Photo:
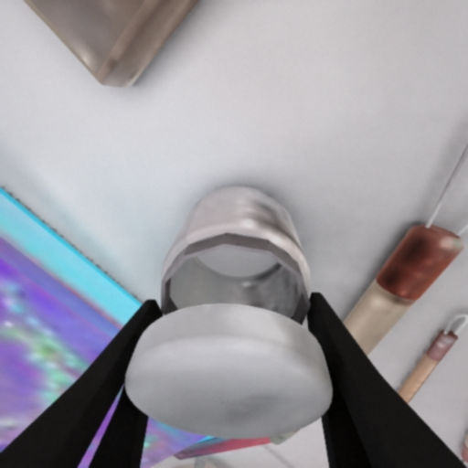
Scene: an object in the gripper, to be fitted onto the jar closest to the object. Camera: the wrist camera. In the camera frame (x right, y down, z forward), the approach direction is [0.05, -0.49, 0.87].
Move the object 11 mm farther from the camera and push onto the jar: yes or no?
No. That move goes the wrong way. Swing the object's back end 4 degrees closer to the camera, pivoting on its leading end. Move the object 11 mm closer to the camera. Then push it straight on.
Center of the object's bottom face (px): (229, 365)
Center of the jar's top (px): (233, 307)
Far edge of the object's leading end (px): (226, 406)
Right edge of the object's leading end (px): (321, 372)
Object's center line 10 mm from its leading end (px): (227, 399)
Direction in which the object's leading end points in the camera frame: [0.04, -0.55, 0.83]
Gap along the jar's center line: 15 mm
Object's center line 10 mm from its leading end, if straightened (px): (227, 398)
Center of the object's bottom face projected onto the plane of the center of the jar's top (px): (231, 328)
